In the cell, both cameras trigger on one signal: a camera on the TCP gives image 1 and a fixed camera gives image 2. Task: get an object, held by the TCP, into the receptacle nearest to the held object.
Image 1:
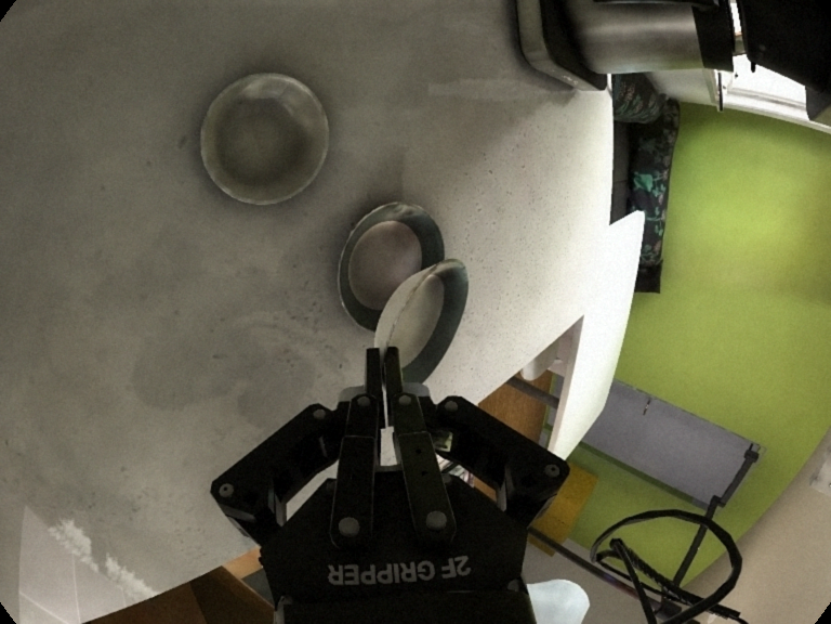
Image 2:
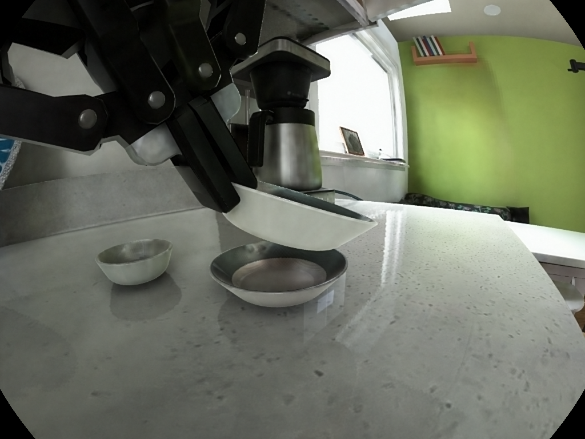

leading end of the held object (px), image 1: (403, 317)
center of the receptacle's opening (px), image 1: (397, 269)
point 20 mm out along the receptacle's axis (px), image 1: (417, 275)
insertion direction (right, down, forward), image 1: [-0.66, -0.30, 0.69]
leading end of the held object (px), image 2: (279, 231)
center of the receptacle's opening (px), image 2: (278, 259)
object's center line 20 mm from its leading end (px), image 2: (291, 193)
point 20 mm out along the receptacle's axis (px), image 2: (277, 229)
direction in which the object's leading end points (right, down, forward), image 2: [-0.29, 0.94, 0.15]
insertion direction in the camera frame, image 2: [0.02, 0.98, 0.20]
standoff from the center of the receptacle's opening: 25.9 mm
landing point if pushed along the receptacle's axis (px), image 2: (281, 277)
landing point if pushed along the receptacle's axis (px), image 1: (378, 305)

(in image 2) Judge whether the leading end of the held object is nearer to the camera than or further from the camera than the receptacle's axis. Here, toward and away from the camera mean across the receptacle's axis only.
nearer

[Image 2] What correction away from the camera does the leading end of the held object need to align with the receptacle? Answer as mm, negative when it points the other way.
27.3

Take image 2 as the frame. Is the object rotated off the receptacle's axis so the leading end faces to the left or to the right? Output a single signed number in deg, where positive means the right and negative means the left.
-18

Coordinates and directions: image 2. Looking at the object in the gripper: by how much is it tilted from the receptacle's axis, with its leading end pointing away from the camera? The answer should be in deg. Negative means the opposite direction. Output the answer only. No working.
-1

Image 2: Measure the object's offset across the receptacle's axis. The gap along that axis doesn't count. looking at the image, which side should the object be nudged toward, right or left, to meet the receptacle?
left

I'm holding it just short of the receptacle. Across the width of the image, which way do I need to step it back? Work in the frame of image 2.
To the left.
